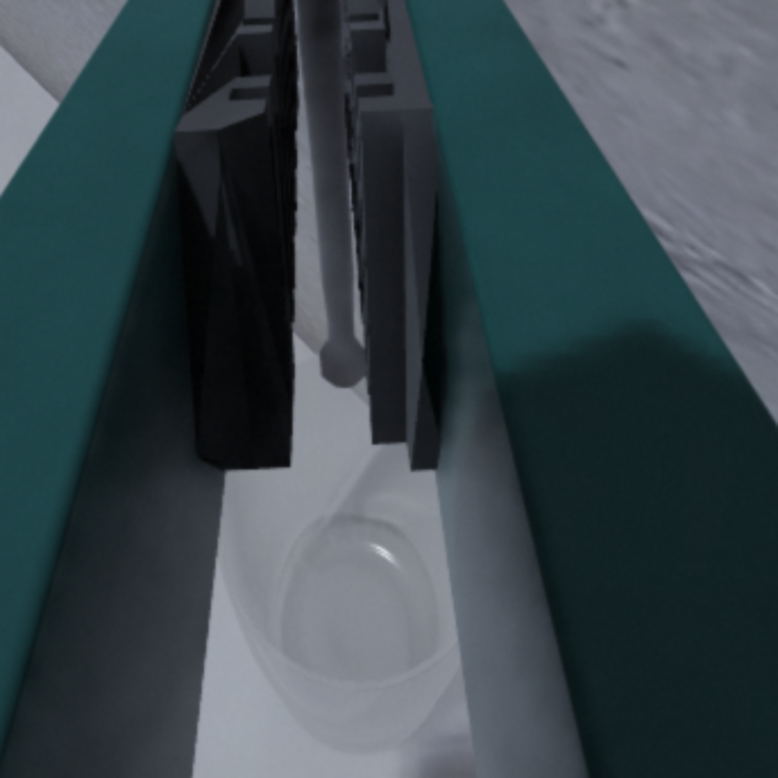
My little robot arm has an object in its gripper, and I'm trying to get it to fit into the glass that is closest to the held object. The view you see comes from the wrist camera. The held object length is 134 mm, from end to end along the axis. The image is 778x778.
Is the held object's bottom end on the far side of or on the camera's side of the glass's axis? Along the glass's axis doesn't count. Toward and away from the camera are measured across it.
camera's side

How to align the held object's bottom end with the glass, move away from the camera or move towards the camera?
away

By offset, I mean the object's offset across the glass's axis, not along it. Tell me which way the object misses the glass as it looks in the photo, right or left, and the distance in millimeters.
Left, 1 millimeter

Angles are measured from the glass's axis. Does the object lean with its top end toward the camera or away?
toward
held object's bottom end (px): (344, 385)
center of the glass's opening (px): (354, 492)
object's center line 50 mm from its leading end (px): (334, 235)
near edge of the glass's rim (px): (364, 682)
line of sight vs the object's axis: 23°
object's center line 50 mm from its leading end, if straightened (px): (335, 226)
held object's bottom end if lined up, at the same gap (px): (347, 355)
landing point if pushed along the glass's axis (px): (352, 520)
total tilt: 2°
